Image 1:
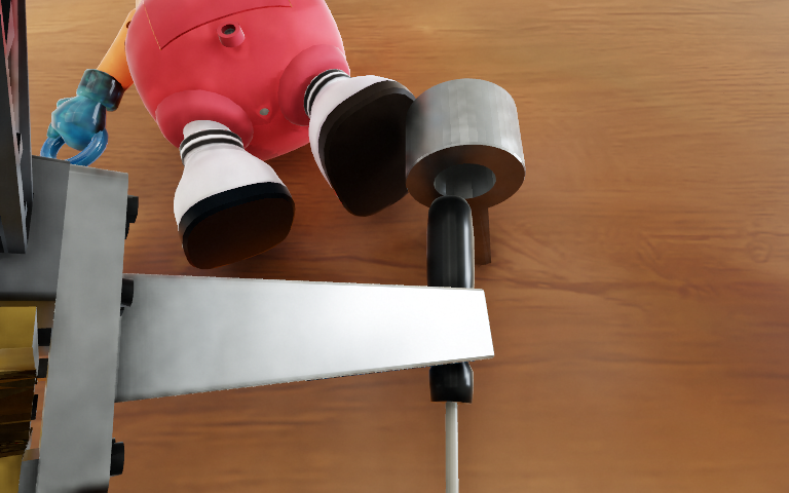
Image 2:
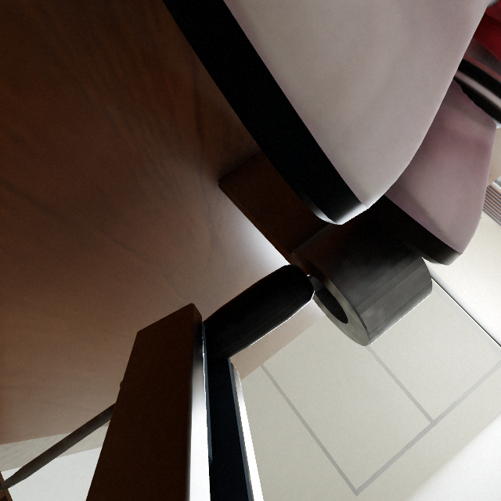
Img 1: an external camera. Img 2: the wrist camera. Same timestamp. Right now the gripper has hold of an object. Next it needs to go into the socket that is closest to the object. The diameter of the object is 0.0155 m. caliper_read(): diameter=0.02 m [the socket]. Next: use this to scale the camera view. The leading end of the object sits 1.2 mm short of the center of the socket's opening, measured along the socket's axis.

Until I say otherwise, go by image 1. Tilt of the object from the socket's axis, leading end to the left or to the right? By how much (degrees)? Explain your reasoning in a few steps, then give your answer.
Leading end at (449, 200)
50 mm back along its center line: (450, 346)
If it were straight, that would be at (457, 344)
The difference has a component of 6.6 px to the left
At about 3.39 px/mm, that's 6.6 / 3.39 = 1.9 mm
Its rear end leans asin(1.9 / 50) = 2° that way, so its leading end points to the right
Final answer: Right, 2 deg

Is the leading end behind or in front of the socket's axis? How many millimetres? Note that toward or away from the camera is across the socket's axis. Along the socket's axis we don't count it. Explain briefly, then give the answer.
Image 1: leading end at (449, 200), socket at (464, 182)
Image 2: leading end at (306, 276), socket at (326, 299)
Let g be the gap along the axis, d the offset away from image 1's camera, and s the offset to the right in image 1
s ≈ -5.4 mm
In image 1 it looks 5.8 mm out along the axis: 0.82 g + 0.57 d + 0.01 s = 5.8
In image 2 it looks -9.7 mm across the axis (down is positive): -0.97 d + 0.25 s = -9.7
Solving: g = 1.2 mm, d = 8.6 mm
Final answer: Behind, 8.6 mm

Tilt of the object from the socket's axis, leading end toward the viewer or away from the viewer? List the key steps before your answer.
If it were straight, the object would be seen about 58° from end-on
It's seen about 60° from end-on
Its rear end leans 60 - 58 = 2° away from the viewer, so its leading end points toward the viewer
Final answer: Toward
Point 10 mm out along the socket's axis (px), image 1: (466, 208)
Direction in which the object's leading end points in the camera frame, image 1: [0.04, -0.91, 0.40]
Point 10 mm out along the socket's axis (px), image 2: (303, 317)
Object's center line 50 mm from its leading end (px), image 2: (176, 367)
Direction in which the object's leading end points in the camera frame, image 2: [0.82, -0.54, 0.16]
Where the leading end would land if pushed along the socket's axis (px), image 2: (309, 274)
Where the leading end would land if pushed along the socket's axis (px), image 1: (449, 197)

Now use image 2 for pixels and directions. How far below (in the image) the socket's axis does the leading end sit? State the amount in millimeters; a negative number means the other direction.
-9.8

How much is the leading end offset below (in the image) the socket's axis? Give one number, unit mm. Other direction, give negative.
-9.8
